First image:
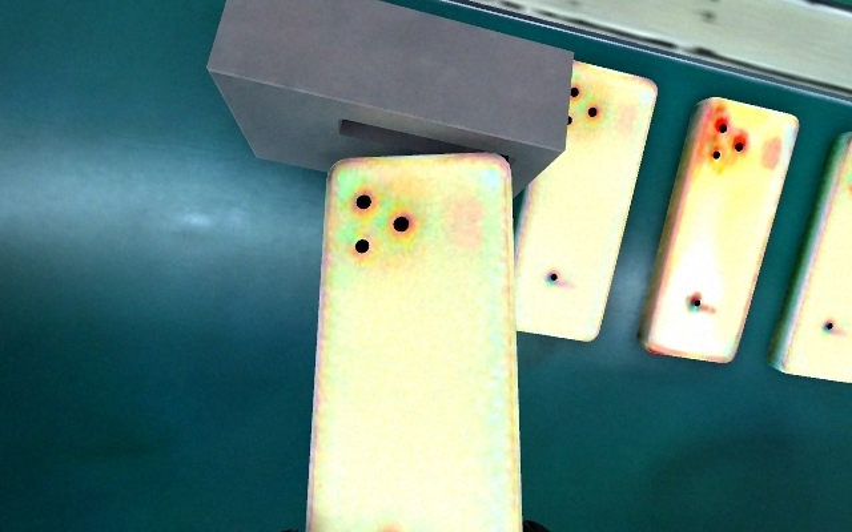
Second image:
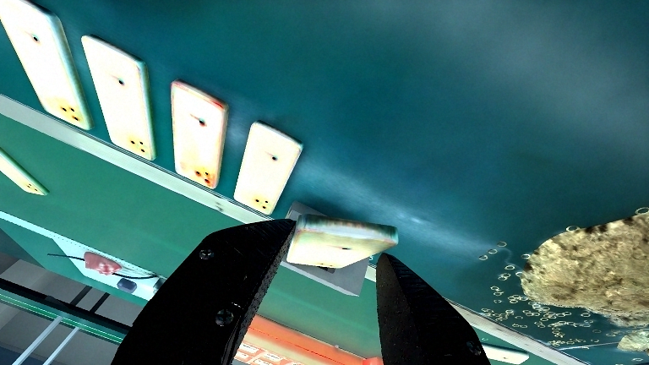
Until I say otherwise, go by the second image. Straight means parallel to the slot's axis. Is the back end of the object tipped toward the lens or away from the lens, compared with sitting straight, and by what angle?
Toward the lens, 7°

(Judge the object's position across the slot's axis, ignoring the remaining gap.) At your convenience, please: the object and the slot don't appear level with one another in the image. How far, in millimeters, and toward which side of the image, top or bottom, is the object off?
Toward the bottom, 2.9 mm

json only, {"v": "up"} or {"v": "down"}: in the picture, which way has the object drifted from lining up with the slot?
{"v": "down"}

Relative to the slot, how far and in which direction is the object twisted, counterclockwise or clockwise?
It's twisted 16° counterclockwise.

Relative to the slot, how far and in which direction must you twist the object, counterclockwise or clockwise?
Twist it 16° clockwise.

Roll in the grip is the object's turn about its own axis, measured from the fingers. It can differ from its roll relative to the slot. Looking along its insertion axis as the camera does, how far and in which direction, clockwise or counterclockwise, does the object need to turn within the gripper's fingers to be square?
It needs to turn 12° clockwise in the fingers.

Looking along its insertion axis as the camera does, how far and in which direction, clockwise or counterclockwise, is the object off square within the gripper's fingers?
It's 12° counterclockwise off square in the fingers.

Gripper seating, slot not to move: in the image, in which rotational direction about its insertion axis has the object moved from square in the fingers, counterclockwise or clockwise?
Counterclockwise

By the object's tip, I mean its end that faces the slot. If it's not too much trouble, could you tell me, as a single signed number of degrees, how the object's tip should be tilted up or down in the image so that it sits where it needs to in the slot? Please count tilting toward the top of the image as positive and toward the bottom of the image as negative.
+5°

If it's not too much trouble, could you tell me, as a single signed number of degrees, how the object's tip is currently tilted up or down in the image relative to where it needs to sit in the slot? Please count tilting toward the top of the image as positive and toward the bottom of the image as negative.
-5°
